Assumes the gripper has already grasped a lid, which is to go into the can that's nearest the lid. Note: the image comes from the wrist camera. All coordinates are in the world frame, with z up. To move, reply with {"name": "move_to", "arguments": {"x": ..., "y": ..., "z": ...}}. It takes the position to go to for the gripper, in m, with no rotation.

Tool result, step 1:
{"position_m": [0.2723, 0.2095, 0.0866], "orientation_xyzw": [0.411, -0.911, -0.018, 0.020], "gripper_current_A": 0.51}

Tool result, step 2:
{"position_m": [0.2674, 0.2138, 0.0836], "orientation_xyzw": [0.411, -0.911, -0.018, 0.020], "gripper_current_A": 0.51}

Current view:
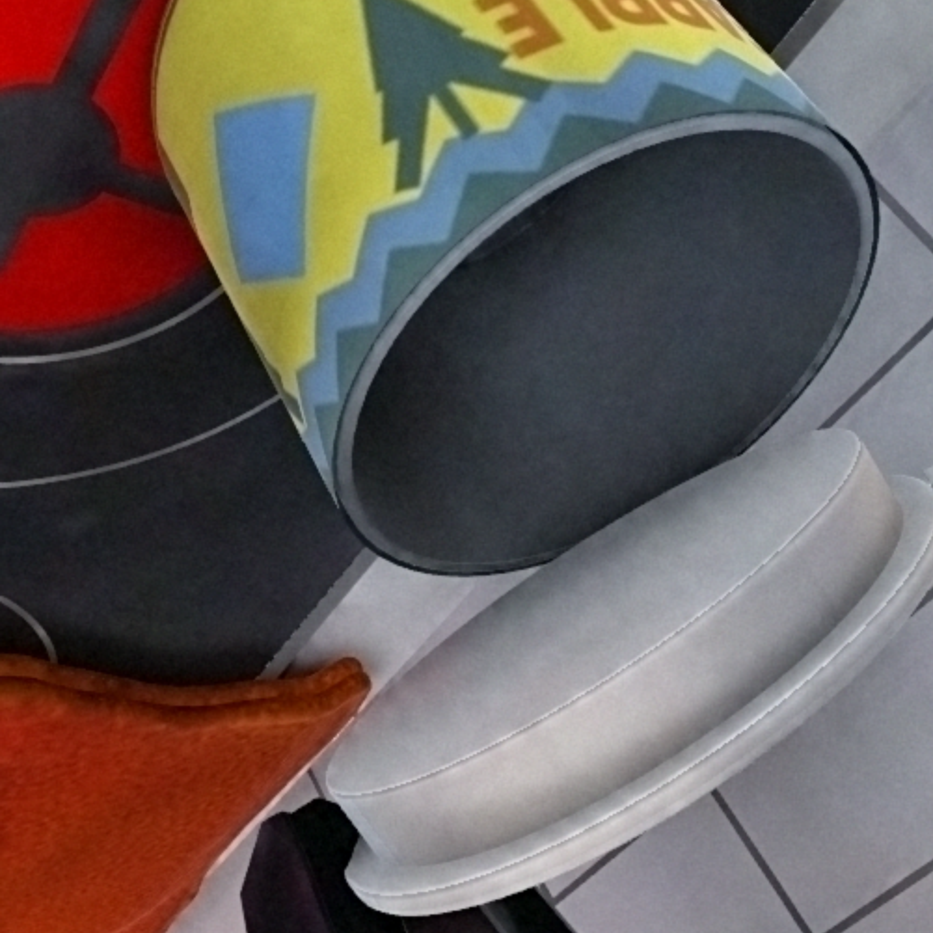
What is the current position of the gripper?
[0.2674, 0.2138, 0.0836]
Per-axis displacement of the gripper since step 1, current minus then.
[-0.0049, 0.0043, -0.0030]
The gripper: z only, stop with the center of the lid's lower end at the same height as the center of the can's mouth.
{"name": "move_to", "arguments": {"x": 0.2674, "y": 0.2138, "z": 0.0642}}
